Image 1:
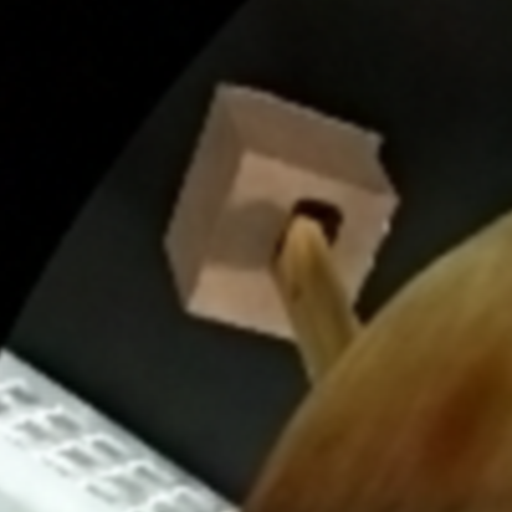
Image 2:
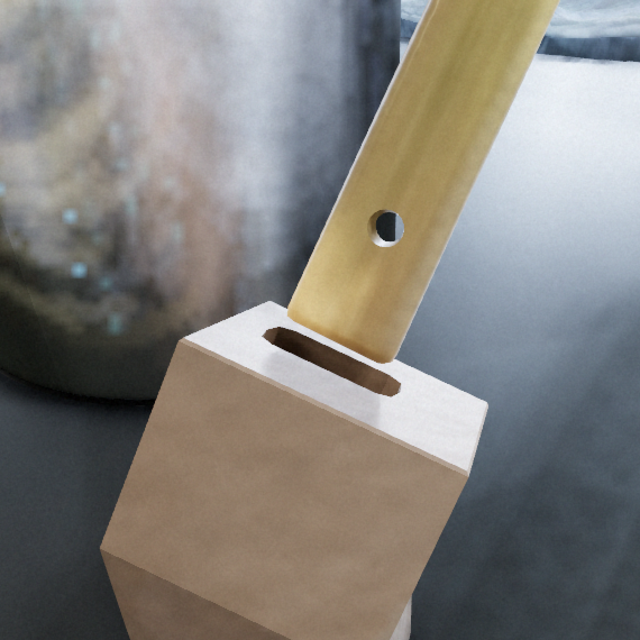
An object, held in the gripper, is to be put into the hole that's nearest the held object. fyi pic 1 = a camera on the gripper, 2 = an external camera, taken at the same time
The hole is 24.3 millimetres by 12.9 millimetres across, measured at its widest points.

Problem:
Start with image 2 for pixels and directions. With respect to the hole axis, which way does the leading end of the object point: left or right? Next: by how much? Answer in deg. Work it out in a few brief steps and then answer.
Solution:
Leading end at (337, 341)
50 mm back along its center line: (473, 42)
If it were straight, that would be at (466, 38)
The difference has a component of 7.9 px right
At about 6.88 px/mm, that's 7.9 / 6.88 = 1.1 mm
Its tail end leans asin(1.1 / 50) = 1° that way, so its leading end points left
=> Left, 1°
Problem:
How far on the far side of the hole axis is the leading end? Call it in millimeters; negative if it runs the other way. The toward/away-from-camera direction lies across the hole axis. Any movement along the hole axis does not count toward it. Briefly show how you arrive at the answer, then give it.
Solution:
Image 2: leading end at (337, 341), hole at (333, 360)
Image 1: leading end at (294, 248), hole at (305, 244)
Let g be the gap along the axis, d the offset away from image 2's camera, and s the offset to the right in image 2
s ≈ -0.6 mm
In image 2 it looks 3.0 mm out along the axis: 0.96 g + 0.28 d = 3.0
In image 1 it looks -2.9 mm across the axis (right is positive): 0.85 d - 0.52 s = -2.9
Solving: g = 4.2 mm, d = -3.8 mm
=> -3.8
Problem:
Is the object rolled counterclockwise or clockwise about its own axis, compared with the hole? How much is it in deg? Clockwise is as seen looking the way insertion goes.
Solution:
Counterclockwise, 1°
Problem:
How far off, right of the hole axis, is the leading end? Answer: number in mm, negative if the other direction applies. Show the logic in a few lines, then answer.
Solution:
Leading end at (337, 341), hole at (333, 360)
Gap along the axis ≈ 4.2 mm
Pushed straight in, it lands at (327, 365)
Its miss has a component of 4.0 px left
Scale that way ≈ 6.19 px/mm
Offset = 4.0 / 6.19 = 0.6 mm
=> -0.6
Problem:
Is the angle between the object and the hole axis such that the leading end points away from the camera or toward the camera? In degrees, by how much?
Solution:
0°
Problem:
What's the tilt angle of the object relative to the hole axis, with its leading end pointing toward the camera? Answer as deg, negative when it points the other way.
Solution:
0
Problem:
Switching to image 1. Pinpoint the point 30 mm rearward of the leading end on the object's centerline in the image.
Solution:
(319, 316)
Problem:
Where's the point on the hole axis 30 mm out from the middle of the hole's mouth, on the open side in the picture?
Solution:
(331, 308)
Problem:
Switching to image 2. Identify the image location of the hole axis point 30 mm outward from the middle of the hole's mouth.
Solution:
(406, 191)
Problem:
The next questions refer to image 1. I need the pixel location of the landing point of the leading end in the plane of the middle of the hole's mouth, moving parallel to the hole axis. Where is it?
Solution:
(291, 239)
